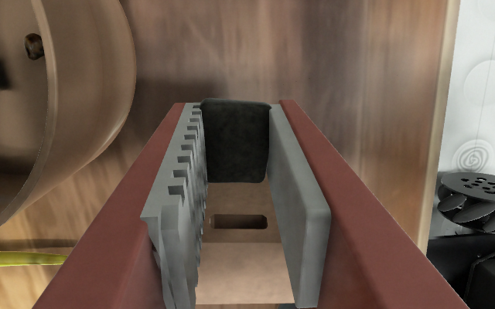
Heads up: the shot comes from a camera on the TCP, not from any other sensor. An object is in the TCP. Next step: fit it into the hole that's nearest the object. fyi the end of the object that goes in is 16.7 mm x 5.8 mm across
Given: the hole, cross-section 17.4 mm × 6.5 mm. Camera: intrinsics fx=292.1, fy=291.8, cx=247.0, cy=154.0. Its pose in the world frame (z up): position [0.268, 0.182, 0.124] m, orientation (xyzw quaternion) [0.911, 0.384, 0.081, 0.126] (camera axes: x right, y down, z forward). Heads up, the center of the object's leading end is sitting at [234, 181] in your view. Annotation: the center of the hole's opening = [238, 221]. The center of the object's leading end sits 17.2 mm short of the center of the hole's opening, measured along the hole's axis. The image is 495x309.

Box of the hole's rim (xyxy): [208, 214, 268, 229]
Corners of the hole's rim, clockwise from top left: [210, 214], [266, 214], [268, 229], [208, 228]
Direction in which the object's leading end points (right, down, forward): [-0.07, 0.89, 0.46]
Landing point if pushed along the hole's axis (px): [232, 231]
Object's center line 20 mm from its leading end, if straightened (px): [236, 107]

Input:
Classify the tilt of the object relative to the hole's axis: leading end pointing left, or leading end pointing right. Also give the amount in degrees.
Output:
Left, 1°

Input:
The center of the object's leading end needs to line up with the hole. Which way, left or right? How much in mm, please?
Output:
Right, 1.8 mm

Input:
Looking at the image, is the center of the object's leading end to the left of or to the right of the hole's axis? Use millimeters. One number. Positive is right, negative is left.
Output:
-1.8

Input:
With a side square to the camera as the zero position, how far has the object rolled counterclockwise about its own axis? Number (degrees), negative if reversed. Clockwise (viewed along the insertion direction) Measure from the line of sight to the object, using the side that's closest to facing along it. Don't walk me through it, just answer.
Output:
2

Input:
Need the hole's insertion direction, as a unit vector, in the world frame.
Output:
[0.67, -0.71, -0.20]

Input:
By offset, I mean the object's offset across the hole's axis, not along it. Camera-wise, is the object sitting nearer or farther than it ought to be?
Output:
nearer

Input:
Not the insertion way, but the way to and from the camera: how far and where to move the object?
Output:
4.2 mm farther from the camera
